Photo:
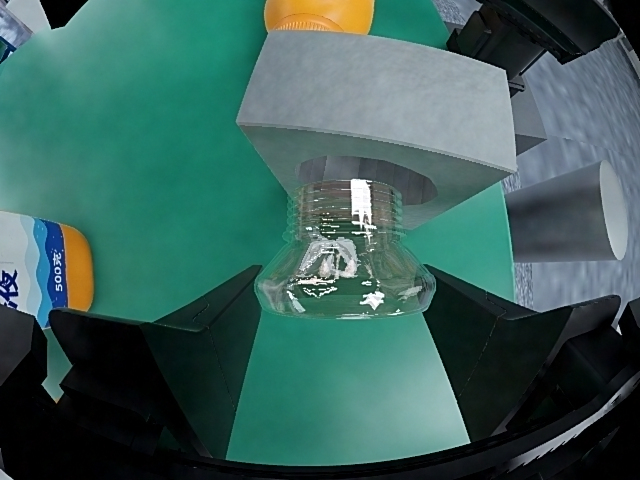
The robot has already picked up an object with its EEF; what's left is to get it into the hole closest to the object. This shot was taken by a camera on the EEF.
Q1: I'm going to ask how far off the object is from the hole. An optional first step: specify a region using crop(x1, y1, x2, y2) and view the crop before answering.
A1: crop(150, 50, 510, 410)
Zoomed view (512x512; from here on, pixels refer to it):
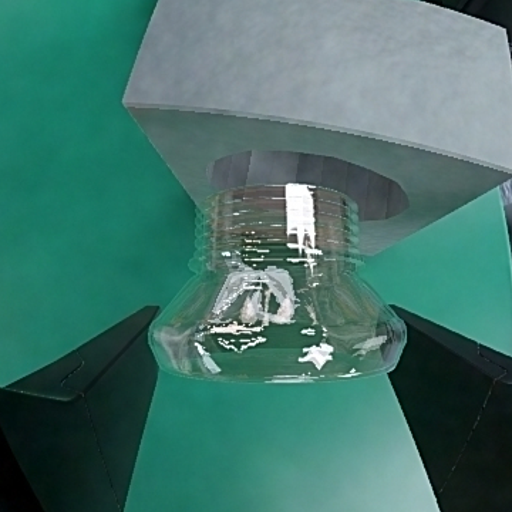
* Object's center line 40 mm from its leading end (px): (277, 360)
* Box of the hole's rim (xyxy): [206, 150, 408, 221]
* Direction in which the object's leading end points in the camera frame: [0.00, -0.99, 0.15]
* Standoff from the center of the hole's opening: 6.0 mm
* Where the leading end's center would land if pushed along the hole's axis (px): (280, 190)
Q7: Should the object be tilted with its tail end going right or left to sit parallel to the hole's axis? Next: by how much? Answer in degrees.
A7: Left, 10.2°
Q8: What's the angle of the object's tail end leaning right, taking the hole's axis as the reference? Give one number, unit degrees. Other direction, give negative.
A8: 10.2
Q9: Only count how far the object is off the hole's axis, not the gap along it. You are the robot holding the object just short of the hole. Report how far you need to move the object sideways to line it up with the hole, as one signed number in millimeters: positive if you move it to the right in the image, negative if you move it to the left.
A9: +7.3 mm
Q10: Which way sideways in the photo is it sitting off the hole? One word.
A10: left
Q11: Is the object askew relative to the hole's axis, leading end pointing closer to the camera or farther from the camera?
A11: Farther
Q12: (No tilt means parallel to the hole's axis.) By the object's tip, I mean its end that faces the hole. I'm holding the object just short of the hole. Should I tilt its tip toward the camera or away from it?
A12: Toward the camera.
